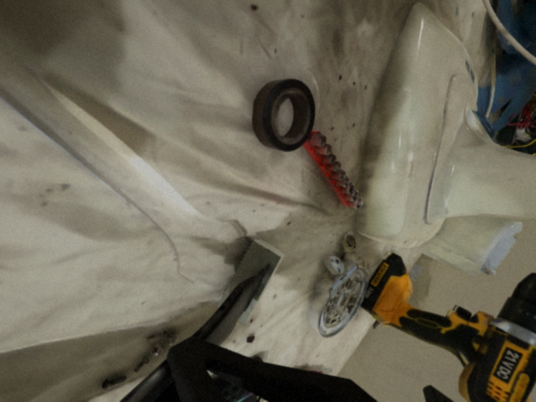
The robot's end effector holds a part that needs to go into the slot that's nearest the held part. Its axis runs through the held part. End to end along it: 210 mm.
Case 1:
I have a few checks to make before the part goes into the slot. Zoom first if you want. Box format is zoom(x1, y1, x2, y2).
zoom(90, 182, 310, 402)
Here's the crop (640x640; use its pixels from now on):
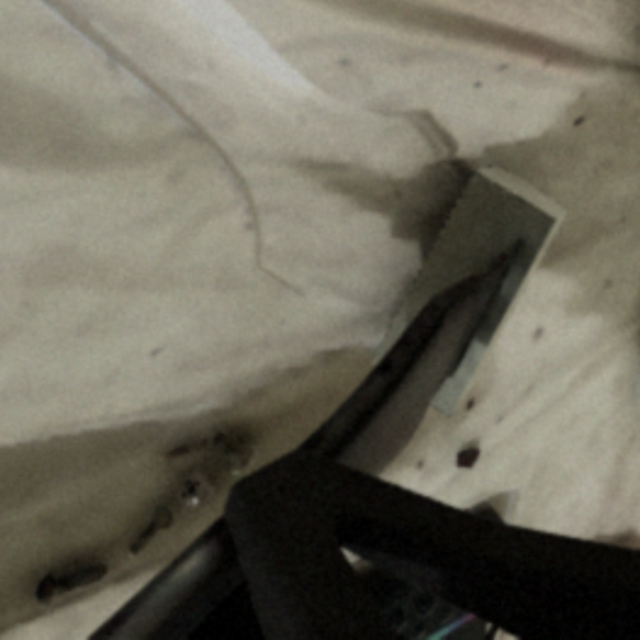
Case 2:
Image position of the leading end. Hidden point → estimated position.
x=477, y=313
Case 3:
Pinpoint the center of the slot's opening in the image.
x=482, y=305
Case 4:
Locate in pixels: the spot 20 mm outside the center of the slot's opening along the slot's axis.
x=463, y=323
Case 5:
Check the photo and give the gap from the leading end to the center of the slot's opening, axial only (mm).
8.0
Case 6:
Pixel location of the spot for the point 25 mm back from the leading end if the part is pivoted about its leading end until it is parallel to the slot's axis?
x=450, y=339
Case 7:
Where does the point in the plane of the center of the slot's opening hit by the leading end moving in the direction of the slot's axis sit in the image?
x=484, y=306
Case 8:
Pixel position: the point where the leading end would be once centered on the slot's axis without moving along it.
x=475, y=312
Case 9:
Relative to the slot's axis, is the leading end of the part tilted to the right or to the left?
Right
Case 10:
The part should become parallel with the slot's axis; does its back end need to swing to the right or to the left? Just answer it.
Right
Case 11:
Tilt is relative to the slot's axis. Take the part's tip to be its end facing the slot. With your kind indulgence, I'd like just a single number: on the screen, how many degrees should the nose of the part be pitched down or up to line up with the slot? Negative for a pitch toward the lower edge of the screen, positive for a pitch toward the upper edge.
-8°
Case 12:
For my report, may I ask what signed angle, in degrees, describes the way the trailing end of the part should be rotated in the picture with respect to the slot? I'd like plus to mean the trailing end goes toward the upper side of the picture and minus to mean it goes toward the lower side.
+8°
